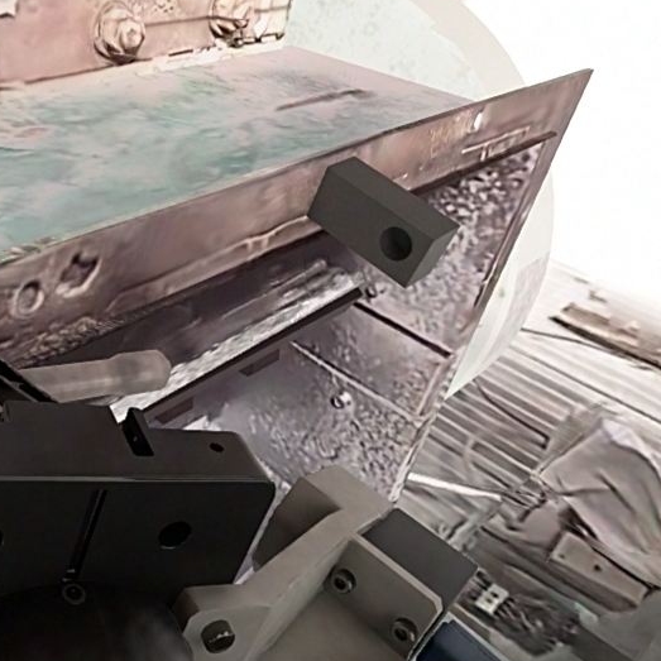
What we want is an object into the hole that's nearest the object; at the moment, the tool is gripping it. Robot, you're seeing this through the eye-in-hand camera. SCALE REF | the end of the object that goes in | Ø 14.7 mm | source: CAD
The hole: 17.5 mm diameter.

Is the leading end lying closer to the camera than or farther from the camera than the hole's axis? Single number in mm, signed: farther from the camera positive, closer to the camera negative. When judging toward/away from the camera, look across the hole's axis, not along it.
-0.2
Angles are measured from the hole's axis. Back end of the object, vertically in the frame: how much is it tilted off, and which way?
15.0°, up
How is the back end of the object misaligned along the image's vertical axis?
Tilted up
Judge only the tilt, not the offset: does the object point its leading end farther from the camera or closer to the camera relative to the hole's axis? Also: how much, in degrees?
farther, 10.4 degrees
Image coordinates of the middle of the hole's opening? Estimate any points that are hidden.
[395, 244]
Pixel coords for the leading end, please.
[161, 369]
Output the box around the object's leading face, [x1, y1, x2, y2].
[150, 352, 173, 386]
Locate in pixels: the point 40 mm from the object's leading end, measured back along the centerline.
[70, 382]
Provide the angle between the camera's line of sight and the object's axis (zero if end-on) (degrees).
48.4 degrees
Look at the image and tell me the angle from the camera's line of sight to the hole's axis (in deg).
35.1 degrees
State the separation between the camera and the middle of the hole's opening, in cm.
35.0 cm
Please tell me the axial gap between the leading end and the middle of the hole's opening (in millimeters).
155.9 mm
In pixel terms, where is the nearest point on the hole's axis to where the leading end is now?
[161, 369]
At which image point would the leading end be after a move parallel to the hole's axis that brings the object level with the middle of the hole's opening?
[395, 243]
